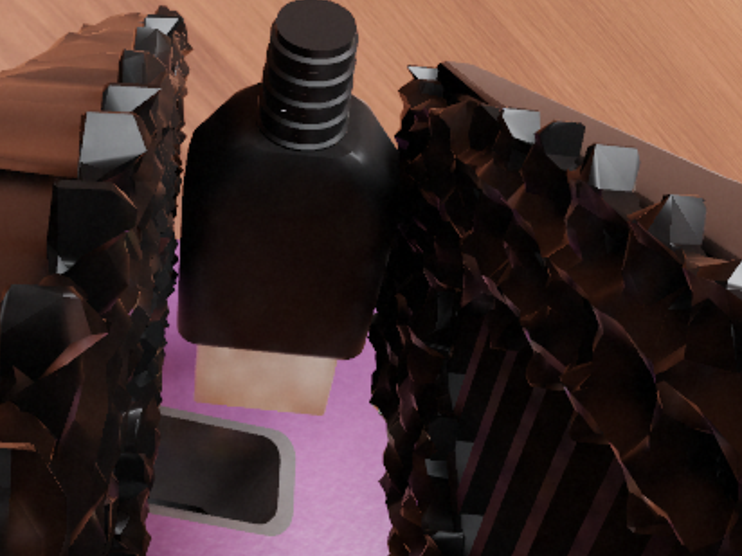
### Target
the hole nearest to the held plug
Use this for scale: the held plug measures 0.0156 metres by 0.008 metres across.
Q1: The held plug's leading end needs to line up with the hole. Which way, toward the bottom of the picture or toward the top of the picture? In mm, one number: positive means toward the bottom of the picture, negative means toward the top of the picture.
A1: 1.5

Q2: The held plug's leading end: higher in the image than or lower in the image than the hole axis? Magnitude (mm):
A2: 1.5 mm higher

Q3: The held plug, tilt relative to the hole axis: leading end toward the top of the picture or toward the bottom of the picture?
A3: down

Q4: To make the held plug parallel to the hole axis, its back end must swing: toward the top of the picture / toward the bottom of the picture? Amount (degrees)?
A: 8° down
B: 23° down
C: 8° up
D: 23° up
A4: A

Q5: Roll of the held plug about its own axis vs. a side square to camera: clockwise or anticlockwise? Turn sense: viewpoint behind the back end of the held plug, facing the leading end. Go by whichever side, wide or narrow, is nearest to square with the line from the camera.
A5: anticlockwise

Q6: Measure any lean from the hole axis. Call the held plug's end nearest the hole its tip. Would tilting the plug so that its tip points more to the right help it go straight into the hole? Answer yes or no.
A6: no

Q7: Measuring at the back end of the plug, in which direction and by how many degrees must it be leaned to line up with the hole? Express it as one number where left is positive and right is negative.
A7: -13°

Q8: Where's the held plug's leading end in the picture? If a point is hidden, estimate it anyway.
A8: (260, 387)

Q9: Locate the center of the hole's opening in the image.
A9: (200, 467)

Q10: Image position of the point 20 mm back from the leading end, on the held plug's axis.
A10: (280, 253)

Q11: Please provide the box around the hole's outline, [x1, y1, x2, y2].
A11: [114, 407, 281, 528]

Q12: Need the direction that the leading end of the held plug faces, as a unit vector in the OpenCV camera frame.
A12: [-0.03, 0.67, 0.75]

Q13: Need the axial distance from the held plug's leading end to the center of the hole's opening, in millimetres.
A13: 18.2

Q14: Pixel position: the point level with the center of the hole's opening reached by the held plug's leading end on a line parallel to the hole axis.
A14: (205, 453)
